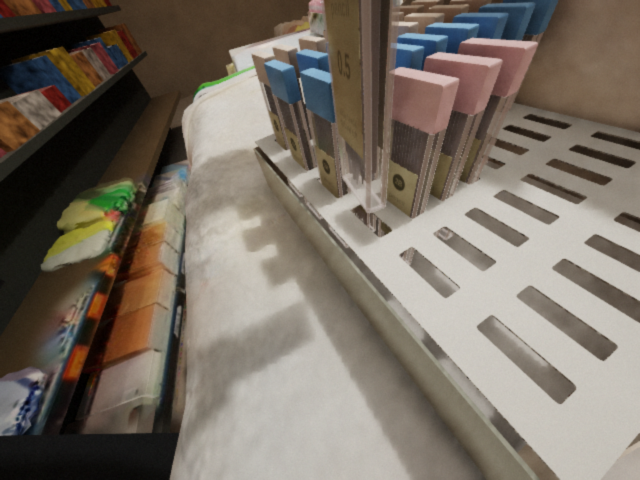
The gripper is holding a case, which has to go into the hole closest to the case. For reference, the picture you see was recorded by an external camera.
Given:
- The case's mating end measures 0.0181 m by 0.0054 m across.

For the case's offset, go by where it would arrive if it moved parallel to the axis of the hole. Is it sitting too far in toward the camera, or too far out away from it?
Too far in toward the camera

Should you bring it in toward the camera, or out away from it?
Out away from it

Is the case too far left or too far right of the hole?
left

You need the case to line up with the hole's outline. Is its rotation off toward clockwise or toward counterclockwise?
It's off toward clockwise.

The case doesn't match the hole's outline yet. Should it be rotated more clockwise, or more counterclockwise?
It should be rotated more counterclockwise.

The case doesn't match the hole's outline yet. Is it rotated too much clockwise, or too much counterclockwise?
It's rotated too much clockwise.
